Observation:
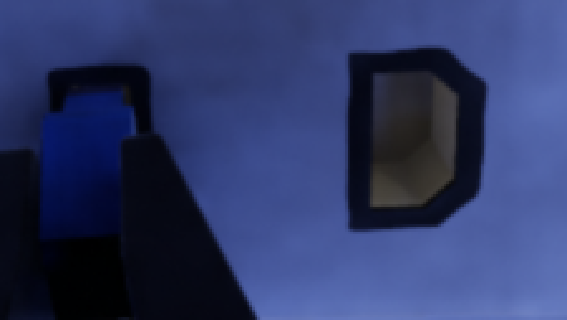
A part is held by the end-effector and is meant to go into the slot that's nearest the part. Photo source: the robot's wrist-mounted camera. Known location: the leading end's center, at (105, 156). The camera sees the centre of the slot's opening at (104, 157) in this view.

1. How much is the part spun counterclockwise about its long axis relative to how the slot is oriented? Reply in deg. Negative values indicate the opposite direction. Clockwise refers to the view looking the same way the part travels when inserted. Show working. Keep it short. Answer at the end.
Across its leading end, its midline runs from (77, 158) to (132, 153)
Matched to the slot, that would run from (77, 157) to (132, 155)
So it's rolled about 3° counterclockwise
=> +3
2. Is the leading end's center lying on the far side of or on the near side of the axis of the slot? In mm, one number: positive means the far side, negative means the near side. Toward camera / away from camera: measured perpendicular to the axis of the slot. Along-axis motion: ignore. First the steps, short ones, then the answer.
Leading end at (105, 156), slot at (104, 157)
Gap along the axis ≈ 3.2 mm
Pushed straight in, it lands at (106, 143)
Its miss has a component of 13.8 px to the near side
Scale that way ≈ 7.25 px/mm
Offset = 13.8 / 7.25 = 1.9 mm
=> -1.9
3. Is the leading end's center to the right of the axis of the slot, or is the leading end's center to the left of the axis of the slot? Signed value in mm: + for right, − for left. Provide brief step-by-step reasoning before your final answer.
Leading end at (105, 156), slot at (104, 157)
Gap along the axis ≈ 3.2 mm
Pushed straight in, it lands at (106, 143)
Its miss has a component of 0.3 px right
Scale that way ≈ 8.17 px/mm
Offset = 0.3 / 8.17 = 0.0 mm
=> 0.0
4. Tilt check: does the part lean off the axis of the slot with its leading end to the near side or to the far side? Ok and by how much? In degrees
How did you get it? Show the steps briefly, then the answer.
If it were straight, the part would be seen about 29° from end-on
It's seen about 28° from end-on
Its back end leans 29 - 28 = 1° to the near side, so its leading end points to the far side
=> far side, 1°
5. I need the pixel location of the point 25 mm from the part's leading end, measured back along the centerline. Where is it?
(93, 276)
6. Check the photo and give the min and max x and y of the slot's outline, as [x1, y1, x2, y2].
[67, 83, 139, 226]
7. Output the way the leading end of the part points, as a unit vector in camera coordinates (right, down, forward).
[0.07, -0.33, 0.94]
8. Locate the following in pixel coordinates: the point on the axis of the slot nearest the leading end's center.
(103, 170)
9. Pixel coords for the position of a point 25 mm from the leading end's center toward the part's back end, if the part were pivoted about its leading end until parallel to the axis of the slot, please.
(93, 280)
